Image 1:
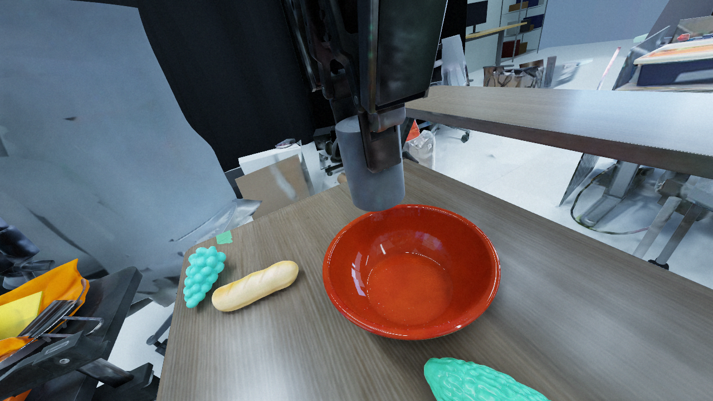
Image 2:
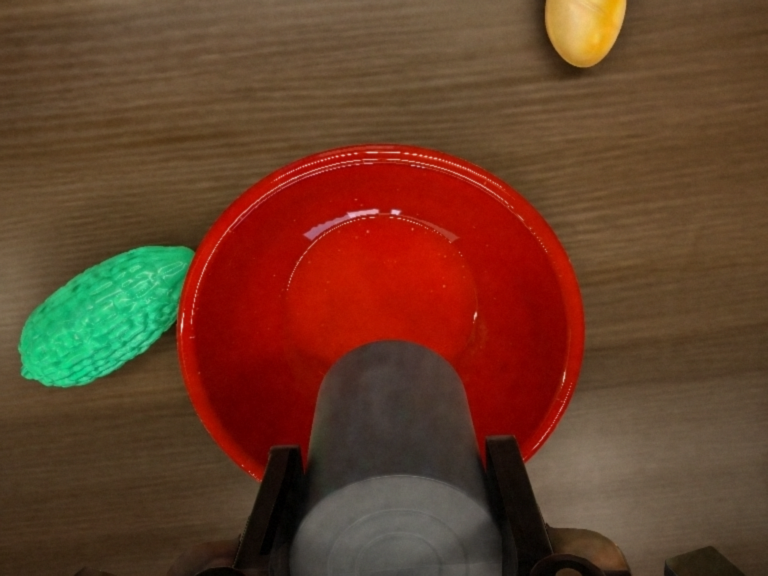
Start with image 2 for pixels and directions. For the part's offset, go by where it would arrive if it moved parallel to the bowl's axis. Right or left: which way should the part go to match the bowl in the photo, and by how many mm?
Left, 3 mm

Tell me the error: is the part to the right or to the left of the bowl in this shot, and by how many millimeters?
To the right, 3 millimeters

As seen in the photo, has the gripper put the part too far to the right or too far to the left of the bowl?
It has put it too far to the right.

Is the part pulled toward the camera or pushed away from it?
pulled

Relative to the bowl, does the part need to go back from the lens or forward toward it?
Back from the lens, 15 mm.

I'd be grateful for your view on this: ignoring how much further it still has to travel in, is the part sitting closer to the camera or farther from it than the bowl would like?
closer
